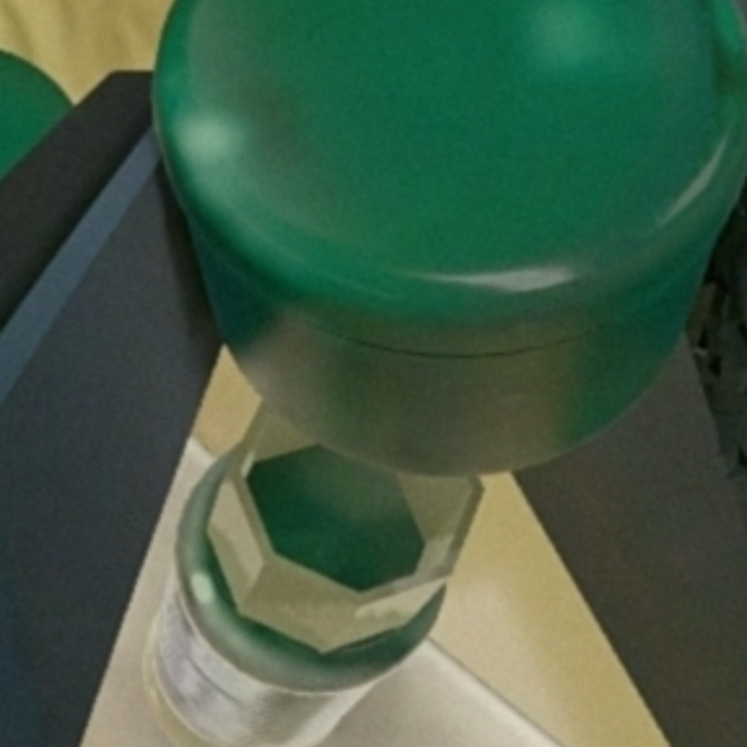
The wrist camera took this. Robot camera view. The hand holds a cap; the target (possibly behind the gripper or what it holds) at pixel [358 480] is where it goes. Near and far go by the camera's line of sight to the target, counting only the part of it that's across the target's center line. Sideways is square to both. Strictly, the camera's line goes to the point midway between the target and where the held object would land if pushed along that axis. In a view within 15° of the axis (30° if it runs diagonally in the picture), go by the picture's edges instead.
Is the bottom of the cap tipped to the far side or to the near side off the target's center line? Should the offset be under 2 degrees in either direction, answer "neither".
far side
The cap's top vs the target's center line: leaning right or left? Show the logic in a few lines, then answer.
Bottom at (450, 253)
20 mm back along its center line: (457, 72)
If it were straight, that would be at (545, 77)
The difference has a component of 78.2 px left
At about 17.13 px/mm, that's 78.2 / 17.13 = 4.6 mm
Its top leans asin(4.6 / 20) = 13° that way, so its bottom points right
Answer: left
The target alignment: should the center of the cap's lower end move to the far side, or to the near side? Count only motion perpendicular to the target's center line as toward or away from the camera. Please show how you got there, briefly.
Bottom at (450, 253), target at (358, 480)
Gap along the axis ≈ 54.6 mm
Pushed straight on, it lands at (310, 518)
Its miss has a component of 57.0 px to the near side
Scale that way ≈ 8.4 px/mm
Offset = 57.0 / 8.4 = 6.8 mm
Answer: far side
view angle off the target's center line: 25 degrees
